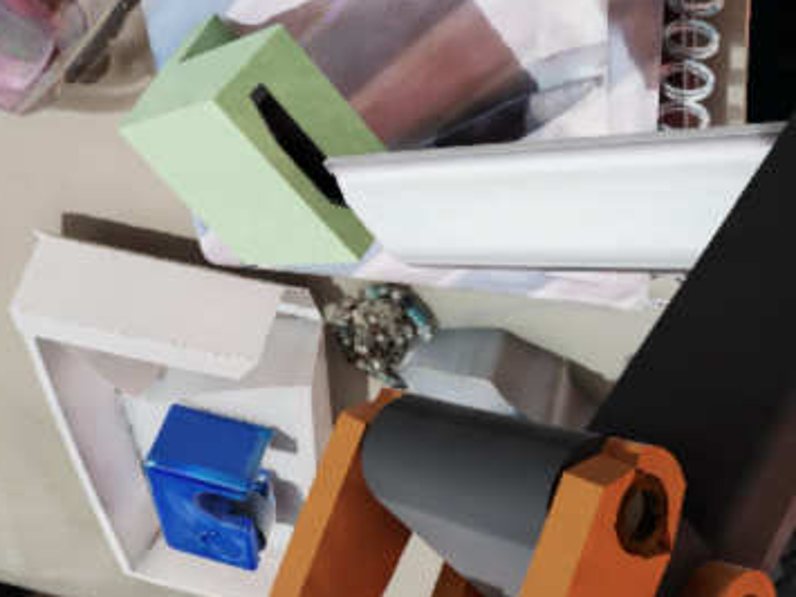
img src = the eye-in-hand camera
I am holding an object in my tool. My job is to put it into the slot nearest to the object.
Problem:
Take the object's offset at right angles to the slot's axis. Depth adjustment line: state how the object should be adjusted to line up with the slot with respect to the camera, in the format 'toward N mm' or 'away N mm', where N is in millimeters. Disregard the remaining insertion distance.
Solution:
away 5.9 mm
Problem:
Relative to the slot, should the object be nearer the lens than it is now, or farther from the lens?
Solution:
Farther
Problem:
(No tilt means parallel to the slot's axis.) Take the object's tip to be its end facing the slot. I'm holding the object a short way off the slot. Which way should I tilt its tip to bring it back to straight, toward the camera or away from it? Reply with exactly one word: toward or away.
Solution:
away
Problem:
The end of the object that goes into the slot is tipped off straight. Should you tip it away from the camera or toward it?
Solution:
away
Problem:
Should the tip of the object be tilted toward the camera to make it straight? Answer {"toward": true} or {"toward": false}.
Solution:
{"toward": false}
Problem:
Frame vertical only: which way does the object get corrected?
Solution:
Toward the top
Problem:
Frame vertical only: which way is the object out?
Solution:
Toward the bottom
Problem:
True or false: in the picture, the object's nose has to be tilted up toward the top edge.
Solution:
False
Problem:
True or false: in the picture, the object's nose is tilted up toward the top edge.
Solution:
True
